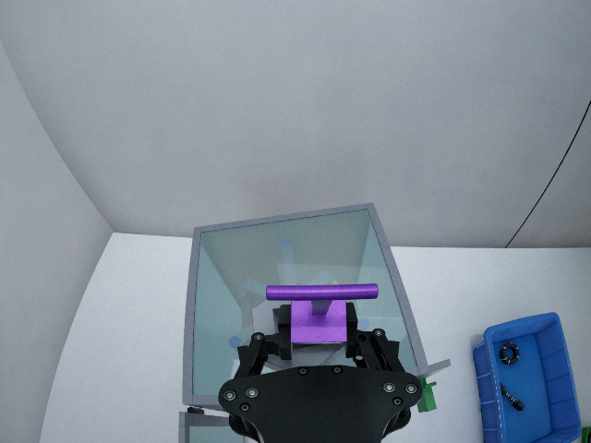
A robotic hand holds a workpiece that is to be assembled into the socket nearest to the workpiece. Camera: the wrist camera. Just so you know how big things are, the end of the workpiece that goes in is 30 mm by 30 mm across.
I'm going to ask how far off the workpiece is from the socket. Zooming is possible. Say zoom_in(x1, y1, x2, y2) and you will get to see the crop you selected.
zoom_in(240, 150, 490, 400)
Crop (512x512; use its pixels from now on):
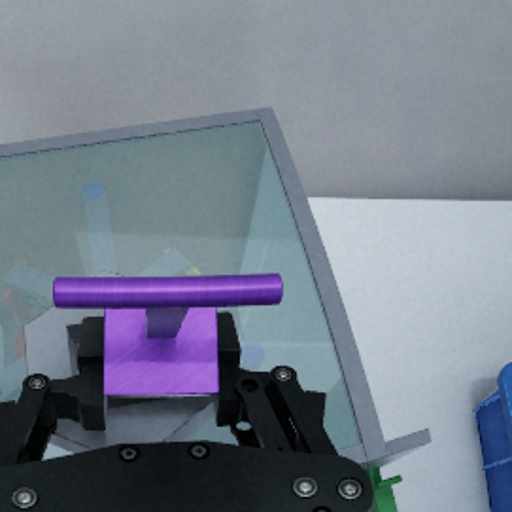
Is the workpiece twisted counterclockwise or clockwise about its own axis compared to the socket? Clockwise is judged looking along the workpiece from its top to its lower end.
Clockwise
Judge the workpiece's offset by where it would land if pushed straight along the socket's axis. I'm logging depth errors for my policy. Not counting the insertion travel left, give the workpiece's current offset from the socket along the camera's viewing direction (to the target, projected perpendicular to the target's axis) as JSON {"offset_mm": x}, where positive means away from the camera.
{"offset_mm": -2}
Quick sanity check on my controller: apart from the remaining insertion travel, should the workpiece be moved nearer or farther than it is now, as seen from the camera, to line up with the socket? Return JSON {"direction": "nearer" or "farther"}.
{"direction": "farther"}
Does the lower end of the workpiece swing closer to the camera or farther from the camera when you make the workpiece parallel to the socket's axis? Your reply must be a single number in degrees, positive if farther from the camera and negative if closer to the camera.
-14
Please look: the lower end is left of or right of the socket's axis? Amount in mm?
Right, 13 mm
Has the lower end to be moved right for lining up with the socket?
No
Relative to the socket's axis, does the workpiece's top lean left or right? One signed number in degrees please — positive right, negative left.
0
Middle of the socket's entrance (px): [117, 361]
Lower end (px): [157, 350]
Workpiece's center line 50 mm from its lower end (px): [162, 330]
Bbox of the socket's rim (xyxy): [66, 311, 172, 412]
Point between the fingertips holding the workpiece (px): [157, 342]
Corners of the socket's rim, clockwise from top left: [66, 325], [156, 311], [172, 397], [76, 412]
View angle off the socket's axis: 19 deg
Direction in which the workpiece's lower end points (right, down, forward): [0.05, 0.43, 0.90]
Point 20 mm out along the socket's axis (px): [112, 340]
